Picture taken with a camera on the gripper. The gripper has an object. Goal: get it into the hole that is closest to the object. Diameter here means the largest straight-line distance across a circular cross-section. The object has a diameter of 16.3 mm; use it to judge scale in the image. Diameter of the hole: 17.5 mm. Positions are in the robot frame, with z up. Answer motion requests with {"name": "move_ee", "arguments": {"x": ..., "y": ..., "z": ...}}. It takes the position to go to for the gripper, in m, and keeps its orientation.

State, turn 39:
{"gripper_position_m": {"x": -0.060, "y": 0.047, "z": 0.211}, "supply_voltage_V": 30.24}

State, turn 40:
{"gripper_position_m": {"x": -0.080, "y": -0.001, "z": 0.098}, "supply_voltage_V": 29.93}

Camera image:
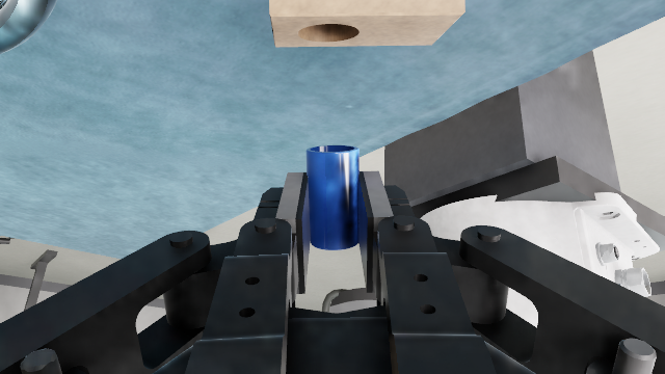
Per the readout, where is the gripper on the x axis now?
-0.080 m
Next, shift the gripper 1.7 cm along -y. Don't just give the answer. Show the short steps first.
Now at {"x": -0.080, "y": -0.001, "z": 0.098}
Move by {"x": 0.000, "y": -0.017, "z": 0.000}
x: -0.080 + 0.000 = -0.080
y: -0.001 - 0.017 = -0.018
z: 0.098 + 0.000 = 0.098
Answer: {"name": "move_ee", "arguments": {"x": -0.080, "y": -0.018, "z": 0.098}}
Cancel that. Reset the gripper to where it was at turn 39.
{"name": "move_ee", "arguments": {"x": -0.060, "y": 0.047, "z": 0.211}}
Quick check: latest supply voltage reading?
29.93 V
